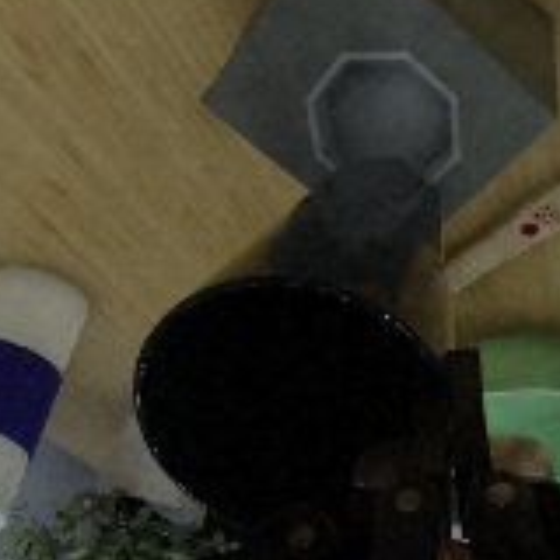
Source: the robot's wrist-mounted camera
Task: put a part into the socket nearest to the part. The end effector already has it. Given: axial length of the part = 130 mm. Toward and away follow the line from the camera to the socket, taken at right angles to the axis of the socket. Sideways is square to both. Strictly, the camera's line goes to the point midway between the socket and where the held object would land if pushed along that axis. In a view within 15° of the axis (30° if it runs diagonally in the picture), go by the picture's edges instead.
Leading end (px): [379, 216]
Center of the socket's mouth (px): [383, 128]
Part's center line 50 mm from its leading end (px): [356, 271]
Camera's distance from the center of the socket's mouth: 27.1 cm

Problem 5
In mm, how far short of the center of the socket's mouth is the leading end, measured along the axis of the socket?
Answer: Hard to tell from this far: roughly 0 to 24 mm. A closer look would help.
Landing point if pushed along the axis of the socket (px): [384, 205]

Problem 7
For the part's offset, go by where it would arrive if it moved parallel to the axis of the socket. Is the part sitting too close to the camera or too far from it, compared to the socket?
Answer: Too far

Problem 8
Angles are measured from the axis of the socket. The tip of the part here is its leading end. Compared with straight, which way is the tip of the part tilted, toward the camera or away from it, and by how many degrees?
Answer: Away from the camera, 8.8°

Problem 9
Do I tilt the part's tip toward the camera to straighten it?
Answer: Yes.
